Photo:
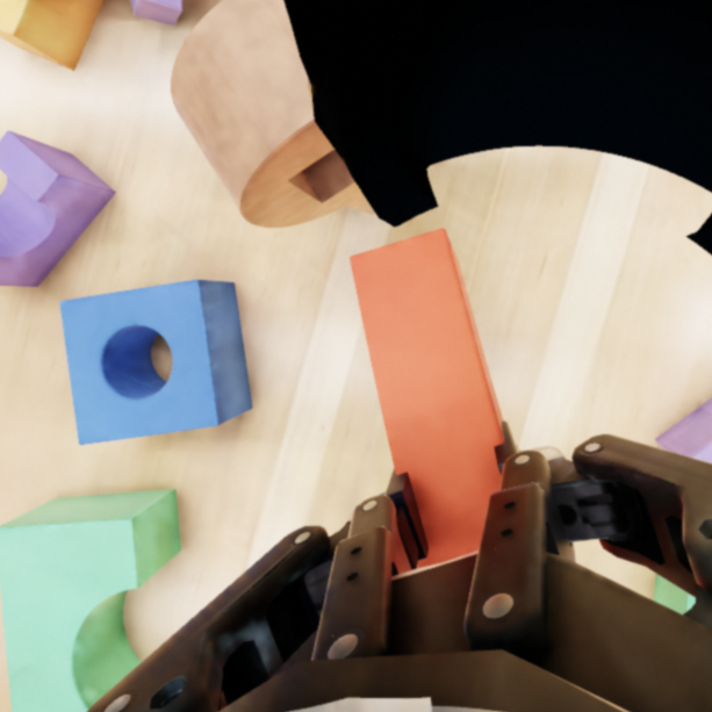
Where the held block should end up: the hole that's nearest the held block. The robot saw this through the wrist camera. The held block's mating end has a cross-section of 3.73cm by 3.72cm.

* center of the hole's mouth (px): (347, 165)
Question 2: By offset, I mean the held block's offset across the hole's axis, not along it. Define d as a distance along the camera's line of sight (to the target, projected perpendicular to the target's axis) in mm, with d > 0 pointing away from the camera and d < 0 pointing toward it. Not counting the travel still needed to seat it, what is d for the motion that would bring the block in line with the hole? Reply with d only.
-2.3
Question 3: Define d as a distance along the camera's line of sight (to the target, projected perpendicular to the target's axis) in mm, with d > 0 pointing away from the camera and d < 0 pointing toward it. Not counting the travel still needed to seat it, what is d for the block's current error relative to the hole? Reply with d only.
2.3
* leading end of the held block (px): (407, 257)
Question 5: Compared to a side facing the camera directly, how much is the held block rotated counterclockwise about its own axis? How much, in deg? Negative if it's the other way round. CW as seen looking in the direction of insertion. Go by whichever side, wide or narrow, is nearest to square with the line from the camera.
8.1
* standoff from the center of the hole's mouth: 43.3 mm
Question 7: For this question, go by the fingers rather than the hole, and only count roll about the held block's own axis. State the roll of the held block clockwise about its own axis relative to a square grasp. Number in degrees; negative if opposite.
-0.3
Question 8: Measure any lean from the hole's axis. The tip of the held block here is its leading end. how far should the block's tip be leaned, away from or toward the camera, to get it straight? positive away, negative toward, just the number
-14.0°
